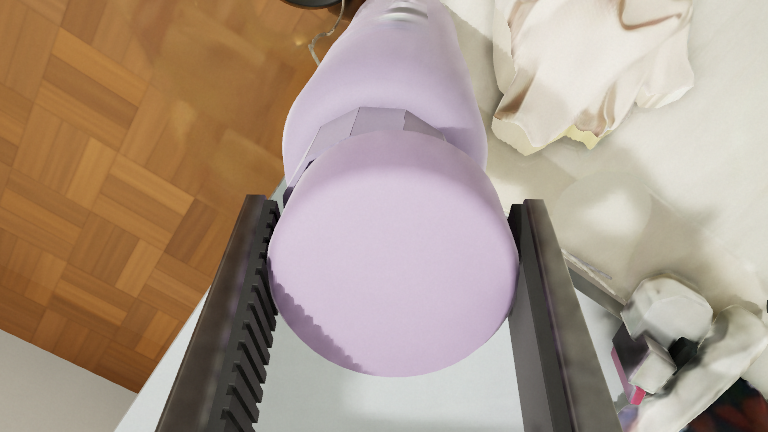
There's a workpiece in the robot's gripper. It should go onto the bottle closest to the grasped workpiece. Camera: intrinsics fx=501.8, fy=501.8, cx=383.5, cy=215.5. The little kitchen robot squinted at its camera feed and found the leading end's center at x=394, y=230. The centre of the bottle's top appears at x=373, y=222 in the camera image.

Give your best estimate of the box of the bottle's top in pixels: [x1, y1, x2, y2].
[283, 136, 465, 294]

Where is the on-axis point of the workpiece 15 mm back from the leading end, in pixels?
x=392, y=262

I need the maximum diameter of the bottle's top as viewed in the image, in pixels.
183 px

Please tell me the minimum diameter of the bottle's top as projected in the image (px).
156 px

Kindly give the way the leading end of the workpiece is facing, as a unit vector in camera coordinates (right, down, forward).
[0.05, -0.47, 0.88]

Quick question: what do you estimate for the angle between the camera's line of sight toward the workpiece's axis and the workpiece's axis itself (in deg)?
30 degrees

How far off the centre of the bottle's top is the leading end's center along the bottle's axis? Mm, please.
3.2 mm

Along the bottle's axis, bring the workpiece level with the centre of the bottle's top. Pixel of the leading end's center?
x=395, y=224

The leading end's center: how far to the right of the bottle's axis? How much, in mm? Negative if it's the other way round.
+5.8

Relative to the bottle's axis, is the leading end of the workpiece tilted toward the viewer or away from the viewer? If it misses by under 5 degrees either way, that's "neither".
neither

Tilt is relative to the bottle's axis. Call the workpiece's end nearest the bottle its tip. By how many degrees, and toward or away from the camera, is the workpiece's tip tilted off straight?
2 degrees, away from the camera.
